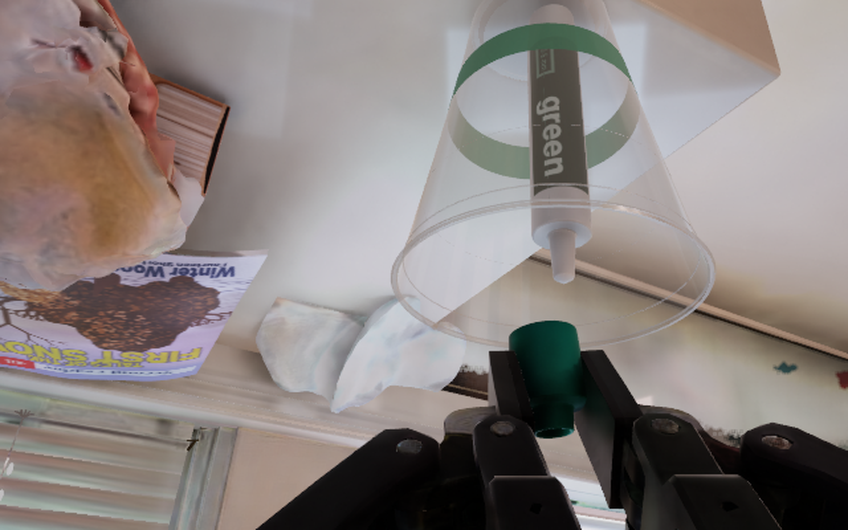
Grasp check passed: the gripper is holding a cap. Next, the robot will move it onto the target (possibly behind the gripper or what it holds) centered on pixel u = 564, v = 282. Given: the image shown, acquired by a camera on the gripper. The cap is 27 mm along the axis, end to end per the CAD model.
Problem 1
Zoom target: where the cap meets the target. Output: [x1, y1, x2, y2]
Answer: [370, 170, 650, 450]
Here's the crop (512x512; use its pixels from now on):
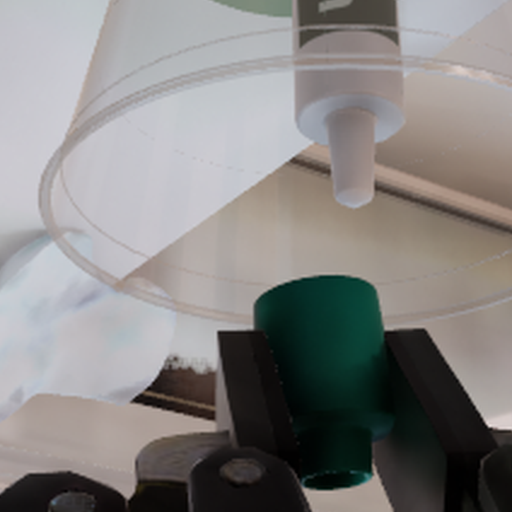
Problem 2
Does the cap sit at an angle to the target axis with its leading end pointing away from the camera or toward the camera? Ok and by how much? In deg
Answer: away, 1°
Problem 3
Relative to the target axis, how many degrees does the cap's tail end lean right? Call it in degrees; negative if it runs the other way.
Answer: 4
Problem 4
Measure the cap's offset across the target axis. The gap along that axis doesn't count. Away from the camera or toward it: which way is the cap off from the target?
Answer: toward
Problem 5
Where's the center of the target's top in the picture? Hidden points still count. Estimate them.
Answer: [354, 204]
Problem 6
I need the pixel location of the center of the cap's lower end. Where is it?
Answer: [314, 298]
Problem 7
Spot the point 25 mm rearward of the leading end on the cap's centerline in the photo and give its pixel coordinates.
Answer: [332, 464]
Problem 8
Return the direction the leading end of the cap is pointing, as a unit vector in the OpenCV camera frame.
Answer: [0.00, -0.86, 0.52]
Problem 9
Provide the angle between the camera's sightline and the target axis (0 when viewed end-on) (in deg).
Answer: 62°
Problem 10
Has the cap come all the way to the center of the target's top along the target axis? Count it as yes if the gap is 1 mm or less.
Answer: no
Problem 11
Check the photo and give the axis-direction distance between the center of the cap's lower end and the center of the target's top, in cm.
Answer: 1.78 cm
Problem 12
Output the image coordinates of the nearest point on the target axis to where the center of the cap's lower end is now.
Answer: [359, 309]
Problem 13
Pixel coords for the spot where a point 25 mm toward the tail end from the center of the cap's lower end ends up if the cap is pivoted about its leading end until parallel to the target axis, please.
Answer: [318, 466]
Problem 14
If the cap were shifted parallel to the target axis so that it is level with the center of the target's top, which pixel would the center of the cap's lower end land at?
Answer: [311, 192]
